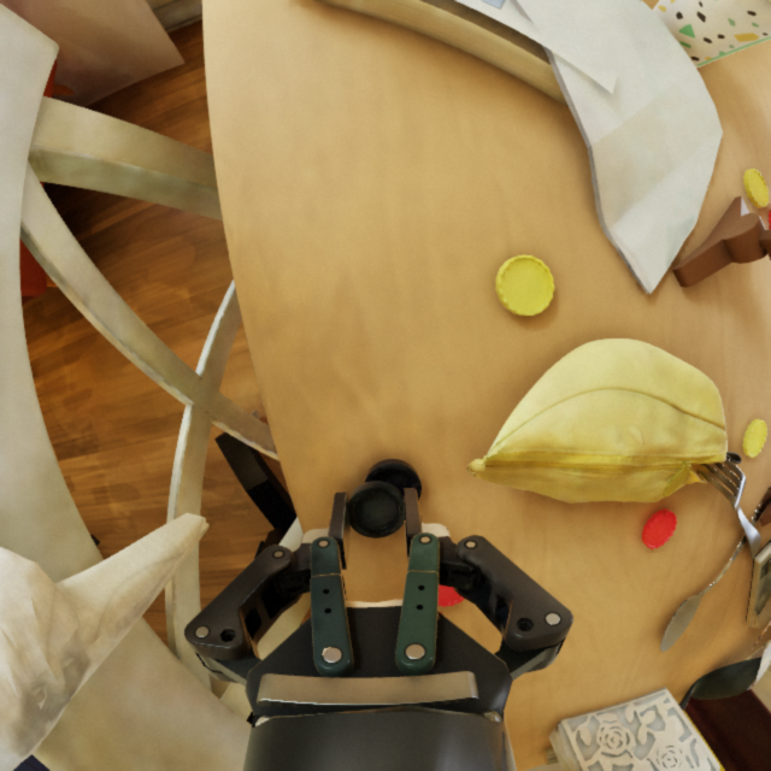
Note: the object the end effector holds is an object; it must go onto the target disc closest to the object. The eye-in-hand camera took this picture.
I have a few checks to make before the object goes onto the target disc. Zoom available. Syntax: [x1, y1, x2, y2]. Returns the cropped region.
[270, 430, 450, 610]
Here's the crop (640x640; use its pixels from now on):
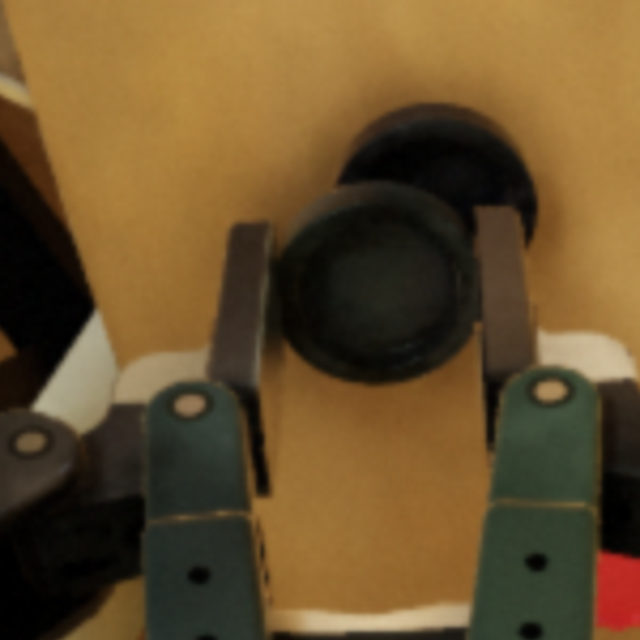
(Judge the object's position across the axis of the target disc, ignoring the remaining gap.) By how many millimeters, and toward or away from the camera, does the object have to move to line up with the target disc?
7.6 mm toward the camera.
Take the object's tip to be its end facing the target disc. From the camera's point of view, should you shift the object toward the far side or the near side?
The near side
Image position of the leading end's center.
(377, 273)
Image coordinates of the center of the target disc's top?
(434, 215)
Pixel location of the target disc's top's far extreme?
(440, 306)
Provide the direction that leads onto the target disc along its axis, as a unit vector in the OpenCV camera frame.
[-0.04, -0.19, 0.98]
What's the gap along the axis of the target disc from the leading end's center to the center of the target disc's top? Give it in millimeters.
3.1 mm
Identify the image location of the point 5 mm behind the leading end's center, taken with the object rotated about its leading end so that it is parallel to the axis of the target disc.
(377, 289)
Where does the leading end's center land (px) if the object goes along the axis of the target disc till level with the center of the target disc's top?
(376, 264)
